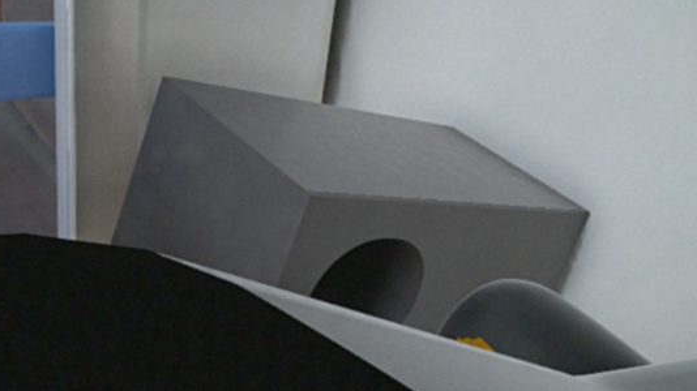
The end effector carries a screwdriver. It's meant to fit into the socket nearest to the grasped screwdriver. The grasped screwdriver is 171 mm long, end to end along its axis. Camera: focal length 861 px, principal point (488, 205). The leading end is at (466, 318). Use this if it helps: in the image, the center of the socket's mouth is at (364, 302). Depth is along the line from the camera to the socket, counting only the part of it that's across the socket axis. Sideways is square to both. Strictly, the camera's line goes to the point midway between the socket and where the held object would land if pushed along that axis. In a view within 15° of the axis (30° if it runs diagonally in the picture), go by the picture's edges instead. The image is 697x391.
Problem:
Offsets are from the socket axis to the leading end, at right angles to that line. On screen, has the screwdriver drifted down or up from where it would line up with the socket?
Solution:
Up
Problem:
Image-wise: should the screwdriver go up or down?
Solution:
Down
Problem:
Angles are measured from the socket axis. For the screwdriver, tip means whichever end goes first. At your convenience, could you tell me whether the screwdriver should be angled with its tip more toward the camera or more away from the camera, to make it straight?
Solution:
Away
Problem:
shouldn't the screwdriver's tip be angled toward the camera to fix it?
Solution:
no
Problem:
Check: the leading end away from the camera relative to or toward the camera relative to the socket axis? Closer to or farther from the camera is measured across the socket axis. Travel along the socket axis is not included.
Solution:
Toward
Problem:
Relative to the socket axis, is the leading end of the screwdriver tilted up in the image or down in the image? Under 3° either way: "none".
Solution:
Up
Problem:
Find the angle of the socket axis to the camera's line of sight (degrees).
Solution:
52.8°
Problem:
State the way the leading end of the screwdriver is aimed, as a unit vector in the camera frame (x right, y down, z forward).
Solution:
[-0.68, -0.56, 0.47]
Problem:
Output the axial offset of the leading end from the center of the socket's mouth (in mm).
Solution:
21 mm
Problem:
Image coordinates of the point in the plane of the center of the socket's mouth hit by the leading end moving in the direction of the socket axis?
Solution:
(344, 220)
